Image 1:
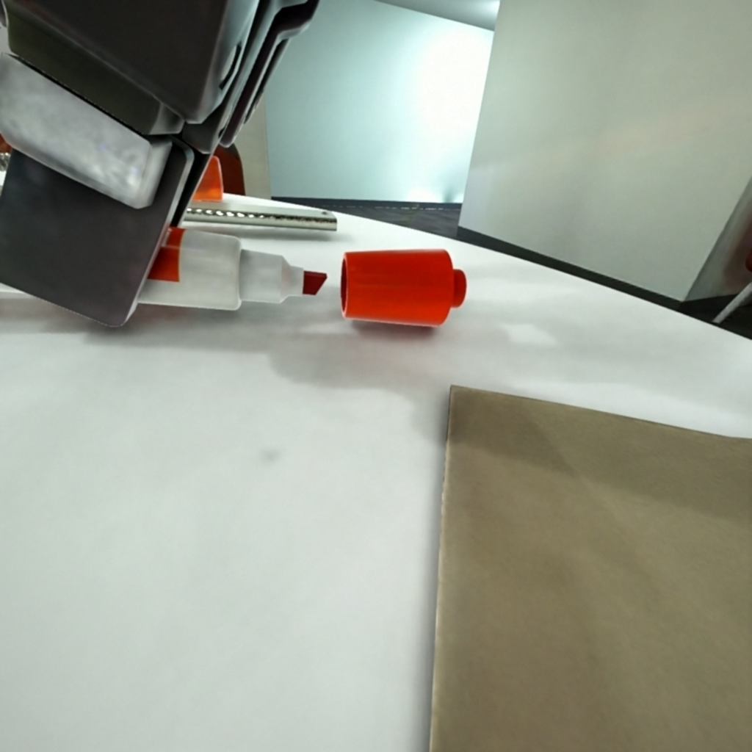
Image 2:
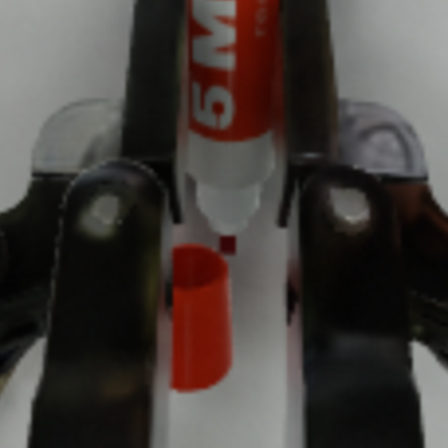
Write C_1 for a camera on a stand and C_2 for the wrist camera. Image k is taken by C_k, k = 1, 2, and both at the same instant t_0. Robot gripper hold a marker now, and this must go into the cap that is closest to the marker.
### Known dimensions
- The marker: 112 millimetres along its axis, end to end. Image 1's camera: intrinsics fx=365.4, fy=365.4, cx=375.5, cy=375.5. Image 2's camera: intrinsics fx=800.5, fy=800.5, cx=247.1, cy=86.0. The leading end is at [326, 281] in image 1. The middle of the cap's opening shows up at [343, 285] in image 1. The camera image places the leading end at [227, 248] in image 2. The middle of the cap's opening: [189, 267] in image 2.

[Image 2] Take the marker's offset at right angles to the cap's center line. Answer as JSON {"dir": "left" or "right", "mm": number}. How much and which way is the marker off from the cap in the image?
{"dir": "right", "mm": 7.1}
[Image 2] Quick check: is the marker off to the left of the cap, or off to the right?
It's off to the right.
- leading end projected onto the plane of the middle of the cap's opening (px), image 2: [226, 263]
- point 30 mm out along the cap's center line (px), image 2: [191, 131]
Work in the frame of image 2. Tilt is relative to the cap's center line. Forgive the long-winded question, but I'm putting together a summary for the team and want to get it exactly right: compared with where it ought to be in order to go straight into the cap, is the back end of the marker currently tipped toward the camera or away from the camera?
Toward
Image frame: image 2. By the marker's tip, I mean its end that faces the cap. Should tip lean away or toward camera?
toward
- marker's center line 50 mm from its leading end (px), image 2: [231, 14]
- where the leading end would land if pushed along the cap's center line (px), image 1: [340, 281]
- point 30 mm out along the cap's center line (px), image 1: [203, 281]
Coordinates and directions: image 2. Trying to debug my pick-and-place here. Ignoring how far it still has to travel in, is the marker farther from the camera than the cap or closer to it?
Farther
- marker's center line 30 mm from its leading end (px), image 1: [192, 265]
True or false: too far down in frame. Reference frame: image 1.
False
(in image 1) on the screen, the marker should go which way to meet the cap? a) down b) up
a
